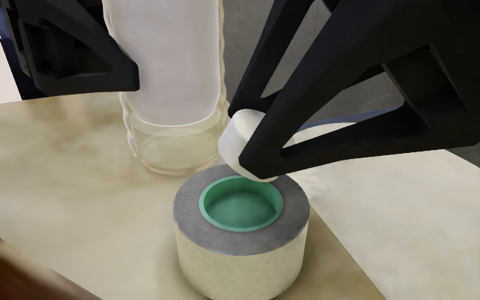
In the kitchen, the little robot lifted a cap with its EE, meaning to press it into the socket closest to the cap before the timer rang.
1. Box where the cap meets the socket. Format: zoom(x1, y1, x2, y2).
zoom(160, 130, 300, 270)
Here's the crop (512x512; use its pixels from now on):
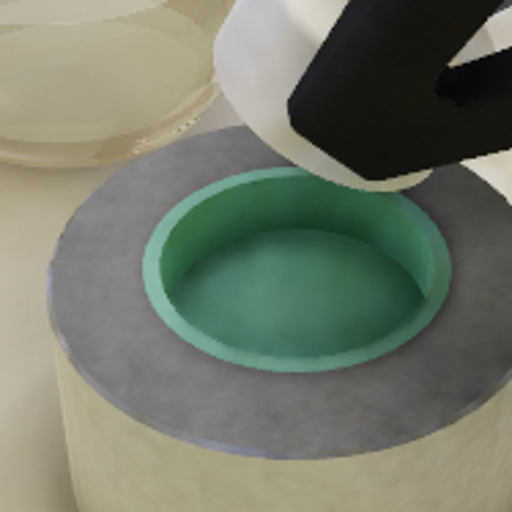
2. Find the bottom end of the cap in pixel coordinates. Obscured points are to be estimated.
[328, 96]
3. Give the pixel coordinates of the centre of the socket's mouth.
[296, 258]
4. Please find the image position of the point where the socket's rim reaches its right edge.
[434, 260]
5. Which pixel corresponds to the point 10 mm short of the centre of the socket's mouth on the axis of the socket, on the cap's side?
[297, 192]
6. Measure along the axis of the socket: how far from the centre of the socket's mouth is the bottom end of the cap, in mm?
16.3 mm
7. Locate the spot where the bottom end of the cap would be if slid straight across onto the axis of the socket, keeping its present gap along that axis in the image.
[297, 148]
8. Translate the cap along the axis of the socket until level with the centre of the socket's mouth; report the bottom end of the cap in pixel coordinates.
[326, 202]
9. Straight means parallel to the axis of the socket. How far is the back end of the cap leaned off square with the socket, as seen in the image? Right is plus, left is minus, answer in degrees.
26.4°
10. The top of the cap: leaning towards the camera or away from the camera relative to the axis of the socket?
Towards
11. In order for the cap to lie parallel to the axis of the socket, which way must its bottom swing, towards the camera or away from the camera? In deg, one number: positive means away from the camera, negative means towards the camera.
-4.9
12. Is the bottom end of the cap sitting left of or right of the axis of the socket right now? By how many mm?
Right, 3.6 mm
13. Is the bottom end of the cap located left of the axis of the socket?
No
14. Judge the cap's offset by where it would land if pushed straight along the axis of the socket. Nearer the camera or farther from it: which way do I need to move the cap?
Nearer the camera.
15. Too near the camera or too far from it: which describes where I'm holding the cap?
Too far from it.
